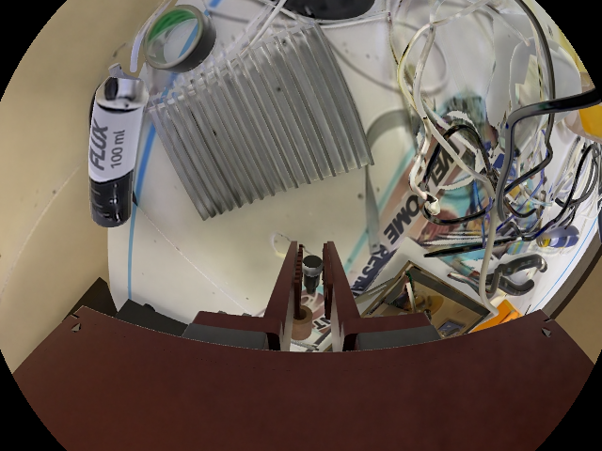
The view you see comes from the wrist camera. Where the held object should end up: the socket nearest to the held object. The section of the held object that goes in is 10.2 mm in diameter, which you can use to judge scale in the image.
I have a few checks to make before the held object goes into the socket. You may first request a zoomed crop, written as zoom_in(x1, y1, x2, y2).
zoom_in(260, 250, 390, 380)
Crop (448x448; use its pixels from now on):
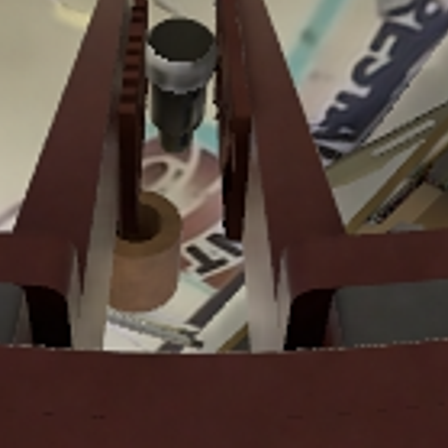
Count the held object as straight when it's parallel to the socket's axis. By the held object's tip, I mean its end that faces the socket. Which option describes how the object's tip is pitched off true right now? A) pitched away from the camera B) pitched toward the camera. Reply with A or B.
A
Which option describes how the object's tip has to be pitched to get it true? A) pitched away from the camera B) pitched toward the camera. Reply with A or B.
B
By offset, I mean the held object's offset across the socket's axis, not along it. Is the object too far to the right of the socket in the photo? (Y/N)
Y
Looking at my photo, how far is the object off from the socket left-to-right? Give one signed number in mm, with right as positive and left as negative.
+7.7 mm
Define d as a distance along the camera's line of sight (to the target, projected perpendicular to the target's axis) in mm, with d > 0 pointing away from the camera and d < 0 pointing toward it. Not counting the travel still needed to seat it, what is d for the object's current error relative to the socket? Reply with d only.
-8.0
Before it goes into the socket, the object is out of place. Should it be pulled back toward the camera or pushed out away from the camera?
Pushed out
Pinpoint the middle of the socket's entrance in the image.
(136, 222)
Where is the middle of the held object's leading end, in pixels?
(175, 139)
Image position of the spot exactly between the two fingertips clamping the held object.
(180, 29)
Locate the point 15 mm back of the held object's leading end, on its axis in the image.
(178, 89)
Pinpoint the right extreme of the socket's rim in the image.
(163, 222)
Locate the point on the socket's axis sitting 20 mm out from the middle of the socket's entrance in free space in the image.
(136, 161)
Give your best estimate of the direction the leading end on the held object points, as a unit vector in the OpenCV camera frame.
[0.00, 0.80, 0.60]
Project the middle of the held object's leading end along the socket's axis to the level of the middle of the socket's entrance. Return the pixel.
(169, 249)
